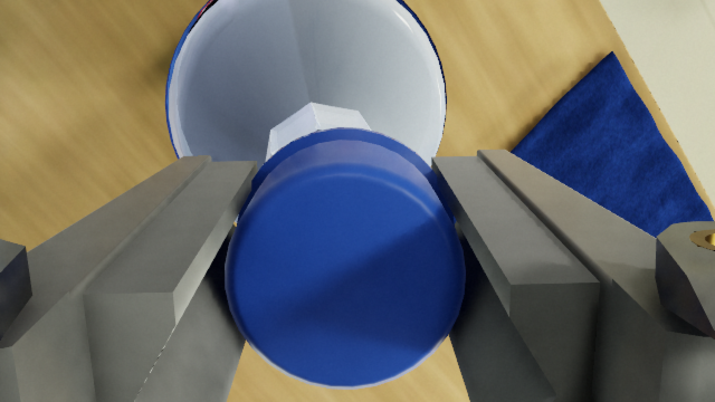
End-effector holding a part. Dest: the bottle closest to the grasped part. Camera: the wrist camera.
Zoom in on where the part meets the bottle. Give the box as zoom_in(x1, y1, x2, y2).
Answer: zoom_in(140, 0, 500, 360)
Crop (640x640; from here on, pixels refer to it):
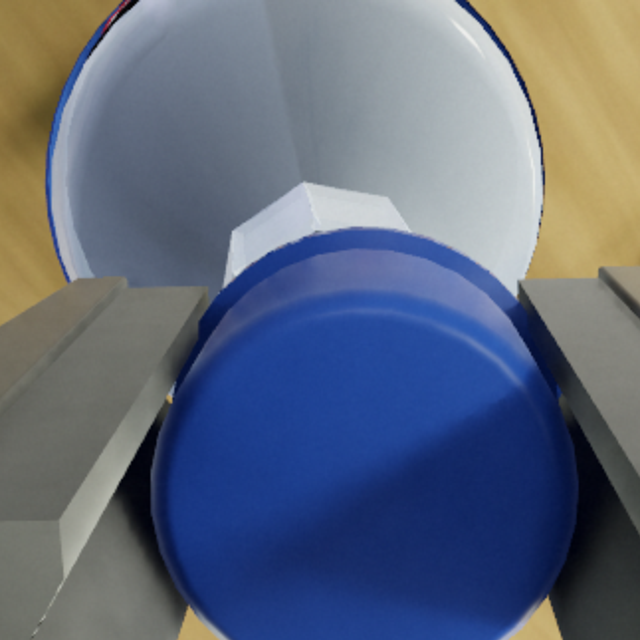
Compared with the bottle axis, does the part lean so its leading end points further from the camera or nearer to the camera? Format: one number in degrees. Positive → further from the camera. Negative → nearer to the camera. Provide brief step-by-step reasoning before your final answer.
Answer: Leading end at (366, 416)
20 mm back along its center line: (364, 494)
If it were straight, that would be at (394, 518)
The difference has a component of 30.1 px nearer to the camera
At about 12.24 px/mm, that's 30.1 / 12.24 = 2.5 mm
Its back end leans asin(2.5 / 20) = 7° that way, so its leading end points further from the camera
So: 7
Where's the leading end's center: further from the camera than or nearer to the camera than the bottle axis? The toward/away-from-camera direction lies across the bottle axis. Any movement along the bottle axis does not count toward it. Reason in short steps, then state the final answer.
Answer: Leading end at (366, 416), bottle at (338, 336)
Gap along the axis ≈ 29.9 mm
Pushed straight on, it lands at (337, 316)
Its miss has a component of 19.0 px nearer to the camera
Scale that way ≈ 8.45 px/mm
Offset = 19.0 / 8.45 = 2.2 mm
So: Nearer
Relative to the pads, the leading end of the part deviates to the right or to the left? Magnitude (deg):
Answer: 0 deg
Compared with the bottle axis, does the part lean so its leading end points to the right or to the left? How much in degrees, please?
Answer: Right, 5 deg
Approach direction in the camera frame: [-0.12, -0.33, 0.94]
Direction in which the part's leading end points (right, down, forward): [-0.01, -0.24, 0.97]
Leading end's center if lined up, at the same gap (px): (367, 440)
